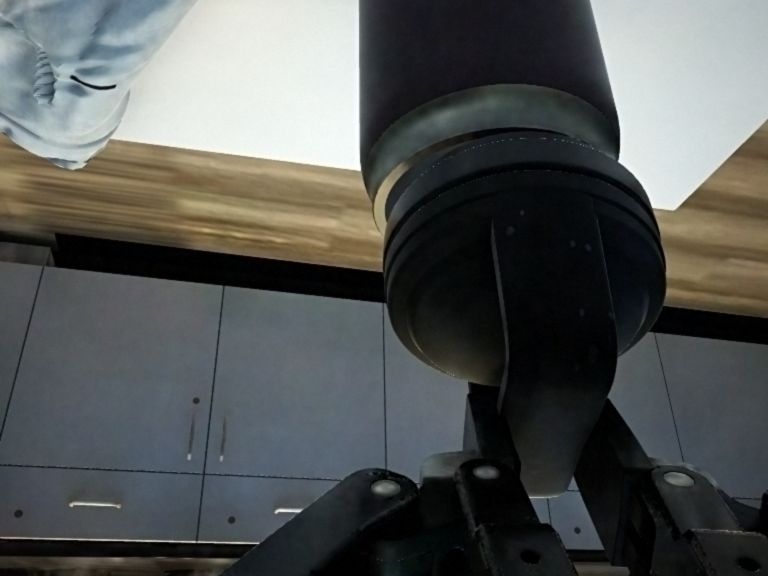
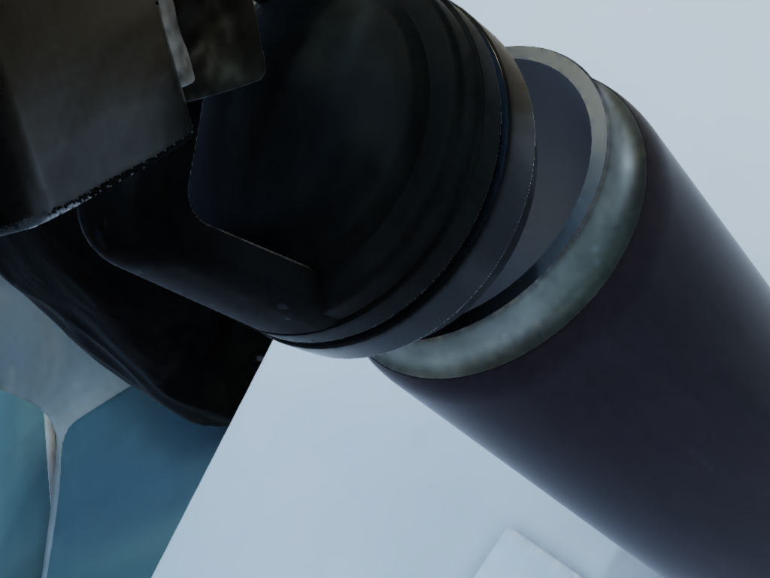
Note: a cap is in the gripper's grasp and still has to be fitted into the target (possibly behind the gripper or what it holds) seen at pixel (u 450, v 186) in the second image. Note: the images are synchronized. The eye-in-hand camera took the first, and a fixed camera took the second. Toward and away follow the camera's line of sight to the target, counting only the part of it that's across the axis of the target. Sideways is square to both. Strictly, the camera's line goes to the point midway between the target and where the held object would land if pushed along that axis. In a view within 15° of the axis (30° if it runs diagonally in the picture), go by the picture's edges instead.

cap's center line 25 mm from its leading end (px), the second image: [322, 150]
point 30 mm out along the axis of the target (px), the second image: [373, 110]
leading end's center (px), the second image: [394, 191]
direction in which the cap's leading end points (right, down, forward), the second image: [0.57, 0.26, 0.78]
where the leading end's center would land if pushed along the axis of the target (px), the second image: [427, 223]
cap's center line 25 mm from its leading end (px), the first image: [520, 289]
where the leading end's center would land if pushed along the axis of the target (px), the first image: [508, 191]
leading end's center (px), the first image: [512, 227]
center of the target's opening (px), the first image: [493, 208]
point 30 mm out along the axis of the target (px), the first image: [502, 290]
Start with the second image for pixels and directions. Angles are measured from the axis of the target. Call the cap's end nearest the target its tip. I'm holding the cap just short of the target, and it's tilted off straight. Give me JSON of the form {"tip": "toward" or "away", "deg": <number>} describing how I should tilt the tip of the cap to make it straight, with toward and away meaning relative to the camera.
{"tip": "toward", "deg": 11}
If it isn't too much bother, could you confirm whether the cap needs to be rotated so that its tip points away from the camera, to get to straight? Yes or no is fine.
No
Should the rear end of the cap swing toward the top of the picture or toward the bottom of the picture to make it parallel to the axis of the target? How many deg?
8 deg up
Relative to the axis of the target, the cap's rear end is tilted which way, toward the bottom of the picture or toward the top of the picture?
down
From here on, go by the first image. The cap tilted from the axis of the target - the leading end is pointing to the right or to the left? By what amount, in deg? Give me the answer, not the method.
0 deg
